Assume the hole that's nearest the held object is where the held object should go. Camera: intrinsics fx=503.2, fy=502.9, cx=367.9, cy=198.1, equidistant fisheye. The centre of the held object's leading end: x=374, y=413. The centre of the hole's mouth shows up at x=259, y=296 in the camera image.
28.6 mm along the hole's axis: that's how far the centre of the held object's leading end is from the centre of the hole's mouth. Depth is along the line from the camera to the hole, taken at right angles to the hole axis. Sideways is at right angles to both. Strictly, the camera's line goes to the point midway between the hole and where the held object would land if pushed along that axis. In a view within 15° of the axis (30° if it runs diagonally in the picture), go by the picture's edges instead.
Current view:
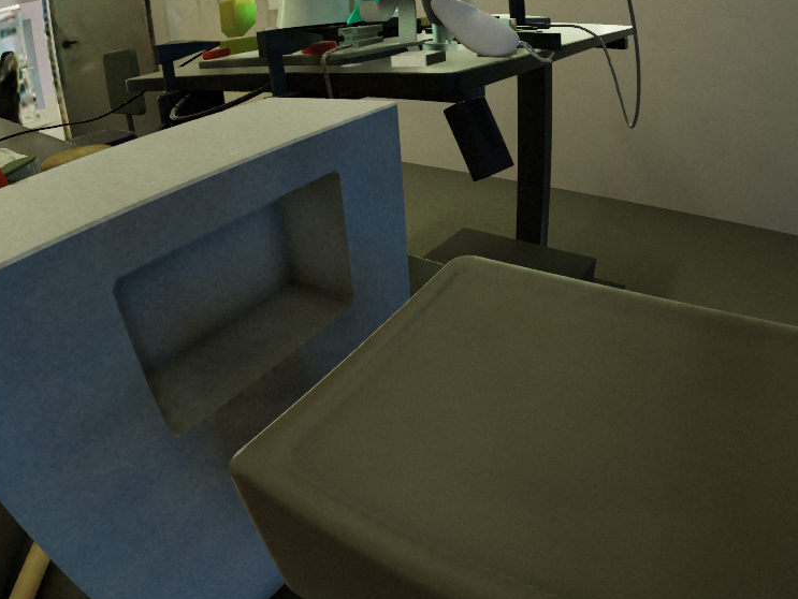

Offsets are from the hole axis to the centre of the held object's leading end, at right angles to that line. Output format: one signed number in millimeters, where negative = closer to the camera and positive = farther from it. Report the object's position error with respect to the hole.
-1

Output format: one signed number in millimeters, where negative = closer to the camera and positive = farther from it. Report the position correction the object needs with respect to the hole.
1

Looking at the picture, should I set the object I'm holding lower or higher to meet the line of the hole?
higher

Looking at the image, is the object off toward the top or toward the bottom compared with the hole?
It's off toward the bottom of the image.

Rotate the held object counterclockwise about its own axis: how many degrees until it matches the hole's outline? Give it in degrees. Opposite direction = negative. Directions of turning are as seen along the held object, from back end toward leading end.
-1

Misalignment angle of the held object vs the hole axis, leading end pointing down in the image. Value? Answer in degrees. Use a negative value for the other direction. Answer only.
-1
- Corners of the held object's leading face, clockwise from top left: x=216, y=458, x=455, y=247, x=455, y=384, x=279, y=581
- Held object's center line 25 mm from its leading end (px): x=553, y=485
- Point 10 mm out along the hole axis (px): x=302, y=314
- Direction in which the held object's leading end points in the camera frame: [-0.80, -0.16, 0.57]
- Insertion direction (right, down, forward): [-0.81, -0.15, 0.57]
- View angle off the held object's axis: 64°
